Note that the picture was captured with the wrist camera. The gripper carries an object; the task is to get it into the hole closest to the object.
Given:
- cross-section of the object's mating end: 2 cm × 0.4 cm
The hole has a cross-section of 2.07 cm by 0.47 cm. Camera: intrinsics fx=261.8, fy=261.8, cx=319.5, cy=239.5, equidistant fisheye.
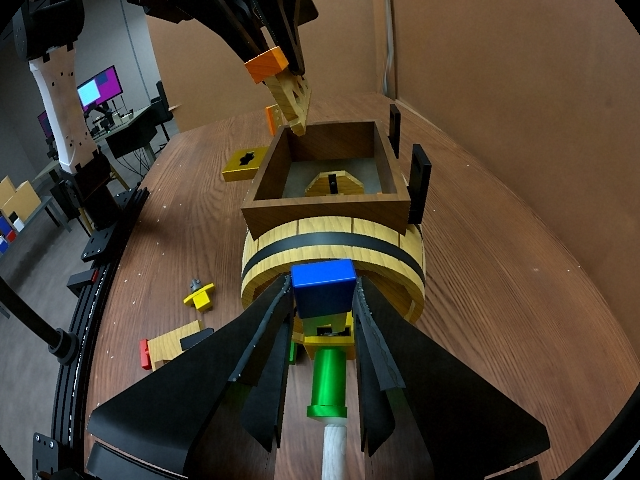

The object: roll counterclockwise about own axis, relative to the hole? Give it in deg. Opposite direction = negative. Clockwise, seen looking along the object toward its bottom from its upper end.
12
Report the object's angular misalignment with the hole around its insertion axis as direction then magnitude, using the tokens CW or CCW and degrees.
CCW 12
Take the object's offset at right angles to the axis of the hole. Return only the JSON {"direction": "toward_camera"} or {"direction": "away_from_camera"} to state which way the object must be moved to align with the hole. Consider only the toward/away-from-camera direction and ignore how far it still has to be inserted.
{"direction": "away_from_camera"}
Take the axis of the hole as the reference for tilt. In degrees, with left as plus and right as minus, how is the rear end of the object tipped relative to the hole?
-5°
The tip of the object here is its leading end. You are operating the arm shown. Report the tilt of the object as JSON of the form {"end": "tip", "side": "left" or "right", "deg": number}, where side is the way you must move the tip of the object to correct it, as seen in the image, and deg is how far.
{"end": "tip", "side": "right", "deg": 5}
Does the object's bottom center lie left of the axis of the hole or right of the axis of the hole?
left
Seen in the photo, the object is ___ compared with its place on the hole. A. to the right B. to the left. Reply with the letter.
B
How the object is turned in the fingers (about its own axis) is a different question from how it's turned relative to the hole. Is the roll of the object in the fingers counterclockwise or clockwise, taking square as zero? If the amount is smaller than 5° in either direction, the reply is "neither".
counterclockwise
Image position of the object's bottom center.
(324, 332)
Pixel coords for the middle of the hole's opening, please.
(329, 330)
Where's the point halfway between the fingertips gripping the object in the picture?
(324, 289)
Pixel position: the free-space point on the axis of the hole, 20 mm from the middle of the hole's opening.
(326, 313)
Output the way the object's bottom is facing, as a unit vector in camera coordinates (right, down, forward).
[0.02, 0.70, 0.71]
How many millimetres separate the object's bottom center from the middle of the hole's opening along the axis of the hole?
6 mm
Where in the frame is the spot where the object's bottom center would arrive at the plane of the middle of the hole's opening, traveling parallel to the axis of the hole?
(325, 337)
